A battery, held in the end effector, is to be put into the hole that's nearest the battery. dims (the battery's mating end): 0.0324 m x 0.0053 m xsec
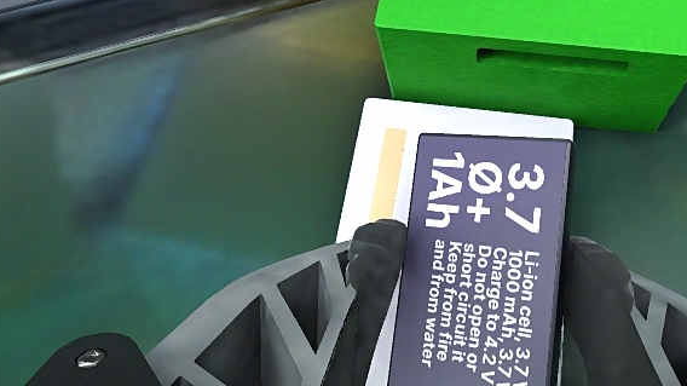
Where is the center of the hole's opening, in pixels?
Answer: (553, 62)
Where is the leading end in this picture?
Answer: (494, 136)
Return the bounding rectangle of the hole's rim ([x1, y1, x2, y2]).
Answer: [476, 47, 635, 77]
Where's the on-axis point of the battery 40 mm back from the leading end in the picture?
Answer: (472, 346)
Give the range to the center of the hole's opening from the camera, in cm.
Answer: 14.0 cm
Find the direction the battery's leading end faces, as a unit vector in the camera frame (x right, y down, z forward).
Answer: [0.11, -0.98, 0.16]
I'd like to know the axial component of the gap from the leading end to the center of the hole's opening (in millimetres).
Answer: 20.6 mm
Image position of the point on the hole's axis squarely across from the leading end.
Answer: (546, 150)
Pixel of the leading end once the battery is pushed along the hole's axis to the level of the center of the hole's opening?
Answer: (504, 48)
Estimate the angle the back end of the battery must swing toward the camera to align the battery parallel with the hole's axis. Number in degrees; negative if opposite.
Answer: 15
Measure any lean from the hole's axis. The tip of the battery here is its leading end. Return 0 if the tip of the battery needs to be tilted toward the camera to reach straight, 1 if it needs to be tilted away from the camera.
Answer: 1
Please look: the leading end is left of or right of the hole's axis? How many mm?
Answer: left, 10.5 mm
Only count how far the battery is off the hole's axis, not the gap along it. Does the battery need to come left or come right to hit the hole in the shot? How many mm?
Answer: Right, 10.5 mm
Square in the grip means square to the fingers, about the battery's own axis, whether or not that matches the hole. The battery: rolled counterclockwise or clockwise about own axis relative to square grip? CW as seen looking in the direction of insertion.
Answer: counterclockwise
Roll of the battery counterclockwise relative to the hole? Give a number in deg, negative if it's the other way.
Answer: 21
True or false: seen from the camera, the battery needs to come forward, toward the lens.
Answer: False
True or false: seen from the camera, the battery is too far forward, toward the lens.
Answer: True
